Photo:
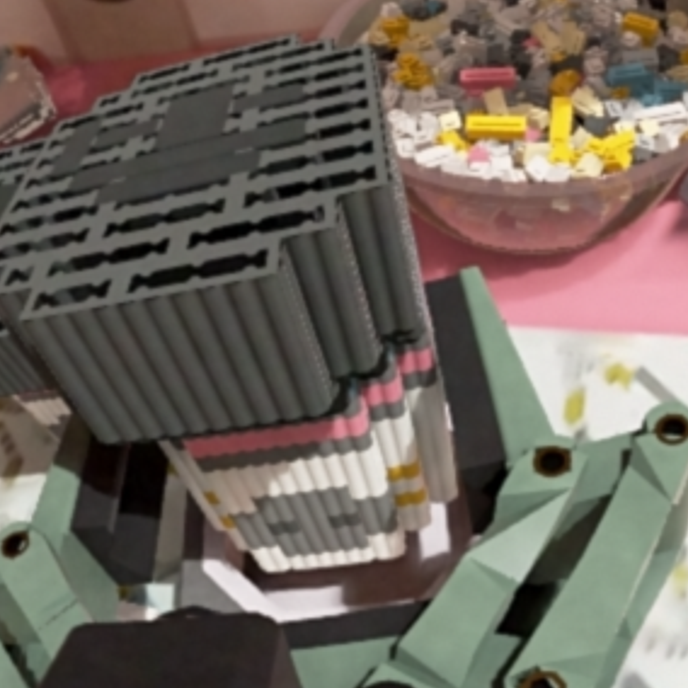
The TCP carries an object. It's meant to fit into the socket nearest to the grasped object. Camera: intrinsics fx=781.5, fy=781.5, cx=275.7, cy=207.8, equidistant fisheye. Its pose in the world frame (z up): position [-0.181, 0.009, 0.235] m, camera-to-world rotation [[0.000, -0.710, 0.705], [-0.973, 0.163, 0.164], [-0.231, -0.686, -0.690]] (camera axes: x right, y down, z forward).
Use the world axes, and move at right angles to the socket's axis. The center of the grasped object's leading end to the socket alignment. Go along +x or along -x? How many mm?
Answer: -x, 0.9 mm

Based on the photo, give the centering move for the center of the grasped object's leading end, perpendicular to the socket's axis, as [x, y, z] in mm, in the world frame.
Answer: [-0.9, -0.5, 0.0]

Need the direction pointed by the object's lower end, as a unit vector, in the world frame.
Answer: [-0.21, -0.05, -0.98]

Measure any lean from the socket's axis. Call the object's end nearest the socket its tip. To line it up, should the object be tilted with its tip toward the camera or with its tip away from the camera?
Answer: Tilt it 12.3° with its tip away from the camera.

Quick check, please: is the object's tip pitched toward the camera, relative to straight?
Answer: Yes

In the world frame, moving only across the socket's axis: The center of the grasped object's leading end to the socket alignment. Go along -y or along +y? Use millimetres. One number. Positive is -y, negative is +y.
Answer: +0.5

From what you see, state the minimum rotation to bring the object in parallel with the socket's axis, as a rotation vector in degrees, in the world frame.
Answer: [3, -12, 0]
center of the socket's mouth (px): [345, 500]
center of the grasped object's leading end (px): [335, 478]
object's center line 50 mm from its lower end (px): [280, 338]
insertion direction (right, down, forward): [0.23, 0.69, 0.69]
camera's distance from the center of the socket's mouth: 21.0 cm
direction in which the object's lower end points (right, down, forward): [0.28, 0.81, 0.52]
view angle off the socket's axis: 24.5°
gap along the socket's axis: 12.3 mm
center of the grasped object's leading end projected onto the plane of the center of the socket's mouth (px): [343, 497]
